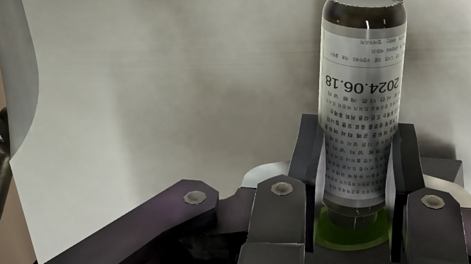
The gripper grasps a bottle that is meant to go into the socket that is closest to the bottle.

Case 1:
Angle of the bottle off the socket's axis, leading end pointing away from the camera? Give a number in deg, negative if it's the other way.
7
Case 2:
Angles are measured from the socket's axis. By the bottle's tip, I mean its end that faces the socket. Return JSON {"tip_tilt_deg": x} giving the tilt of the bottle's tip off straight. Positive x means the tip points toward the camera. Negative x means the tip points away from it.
{"tip_tilt_deg": -7}
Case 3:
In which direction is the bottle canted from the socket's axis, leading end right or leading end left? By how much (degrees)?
left, 9°
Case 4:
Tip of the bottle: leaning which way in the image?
Left
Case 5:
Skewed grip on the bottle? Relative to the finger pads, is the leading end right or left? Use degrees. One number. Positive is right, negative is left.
1
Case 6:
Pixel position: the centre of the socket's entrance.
(353, 222)
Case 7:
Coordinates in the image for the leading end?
(351, 213)
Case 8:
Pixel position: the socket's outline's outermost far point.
(350, 202)
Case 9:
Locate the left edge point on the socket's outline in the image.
(314, 226)
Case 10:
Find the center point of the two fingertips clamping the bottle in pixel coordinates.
(355, 146)
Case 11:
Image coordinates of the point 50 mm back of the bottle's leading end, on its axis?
(360, 70)
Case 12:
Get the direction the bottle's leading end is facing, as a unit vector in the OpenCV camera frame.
[-0.03, 0.95, 0.32]
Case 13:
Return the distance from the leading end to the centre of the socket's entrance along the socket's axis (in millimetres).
4.0 mm
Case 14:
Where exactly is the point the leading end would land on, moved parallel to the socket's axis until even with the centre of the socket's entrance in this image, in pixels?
(353, 224)
